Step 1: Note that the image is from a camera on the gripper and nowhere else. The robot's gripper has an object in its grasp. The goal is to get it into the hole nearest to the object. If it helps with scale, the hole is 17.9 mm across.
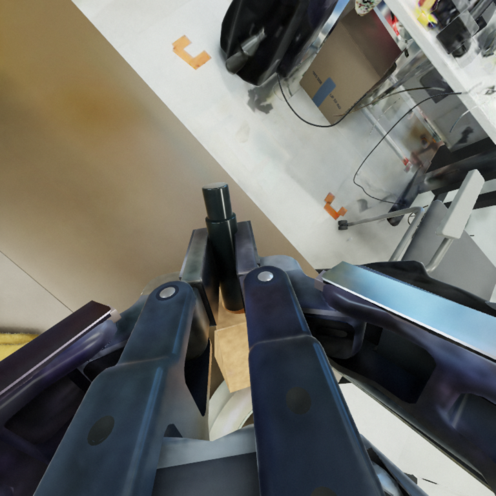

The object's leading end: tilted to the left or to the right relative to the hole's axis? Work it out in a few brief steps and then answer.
Leading end at [236, 302]
50 mm back along its center line: [217, 202]
If it were straight, that would be at [221, 201]
The difference has a component of 3.9 px to the left
At about 2.69 px/mm, that's 3.9 / 2.69 = 1.4 mm
Its rear end leans asin(1.4 / 50) = 2° that way, so its leading end points to the right
Answer: right
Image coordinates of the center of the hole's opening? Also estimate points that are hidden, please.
[240, 300]
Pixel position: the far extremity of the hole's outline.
[238, 288]
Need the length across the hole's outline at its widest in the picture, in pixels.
36 px
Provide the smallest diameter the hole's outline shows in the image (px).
25 px
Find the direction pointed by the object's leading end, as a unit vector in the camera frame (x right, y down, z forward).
[0.11, 0.86, 0.49]
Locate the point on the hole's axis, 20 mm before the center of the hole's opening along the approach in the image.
[235, 266]
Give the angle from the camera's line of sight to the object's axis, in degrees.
47 degrees
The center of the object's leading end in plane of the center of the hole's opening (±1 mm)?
yes
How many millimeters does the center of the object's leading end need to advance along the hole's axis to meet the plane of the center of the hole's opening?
0.9 mm
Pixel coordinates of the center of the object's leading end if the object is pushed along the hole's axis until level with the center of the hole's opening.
[236, 303]
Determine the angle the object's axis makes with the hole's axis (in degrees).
2 degrees
